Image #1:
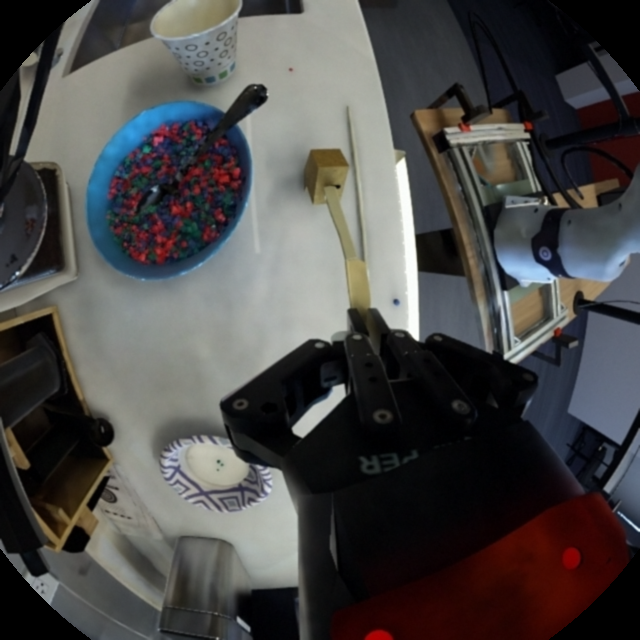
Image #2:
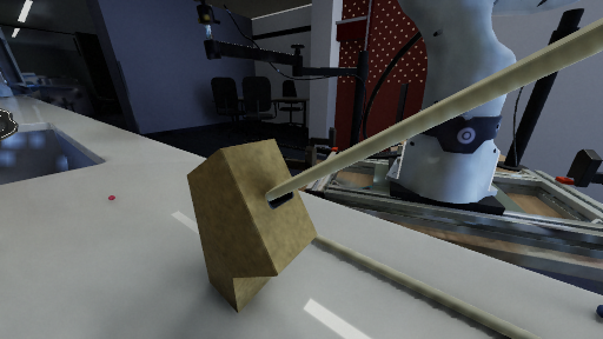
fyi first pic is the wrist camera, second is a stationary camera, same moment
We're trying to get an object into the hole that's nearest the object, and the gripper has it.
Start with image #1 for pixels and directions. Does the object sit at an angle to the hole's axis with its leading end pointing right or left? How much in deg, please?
5° right

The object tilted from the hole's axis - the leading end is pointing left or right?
right

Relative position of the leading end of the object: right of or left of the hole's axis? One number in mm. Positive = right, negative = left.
-3.2

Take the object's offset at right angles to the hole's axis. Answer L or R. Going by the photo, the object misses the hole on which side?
L

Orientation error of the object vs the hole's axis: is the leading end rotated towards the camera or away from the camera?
away

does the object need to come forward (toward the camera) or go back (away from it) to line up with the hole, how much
back, 4.8 mm

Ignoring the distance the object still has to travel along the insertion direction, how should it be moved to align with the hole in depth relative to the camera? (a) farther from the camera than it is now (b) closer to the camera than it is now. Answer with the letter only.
a

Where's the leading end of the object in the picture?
(328, 186)

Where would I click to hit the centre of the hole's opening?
(332, 187)

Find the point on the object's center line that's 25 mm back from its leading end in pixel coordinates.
(333, 205)

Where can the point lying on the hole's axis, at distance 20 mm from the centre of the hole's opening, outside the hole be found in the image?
(339, 202)

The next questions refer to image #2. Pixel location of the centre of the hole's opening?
(281, 197)

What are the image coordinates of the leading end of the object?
(273, 192)

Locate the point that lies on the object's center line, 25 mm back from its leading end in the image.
(321, 170)

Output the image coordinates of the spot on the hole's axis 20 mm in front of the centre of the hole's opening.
(320, 182)

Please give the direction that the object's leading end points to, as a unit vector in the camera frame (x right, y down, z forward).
[-0.65, 0.34, 0.68]

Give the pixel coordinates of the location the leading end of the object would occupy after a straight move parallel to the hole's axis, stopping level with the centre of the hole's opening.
(269, 194)

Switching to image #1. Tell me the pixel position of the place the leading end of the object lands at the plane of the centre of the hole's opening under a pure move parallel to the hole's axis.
(328, 185)

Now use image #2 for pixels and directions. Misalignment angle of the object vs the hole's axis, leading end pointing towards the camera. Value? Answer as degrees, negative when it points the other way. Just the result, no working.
-7
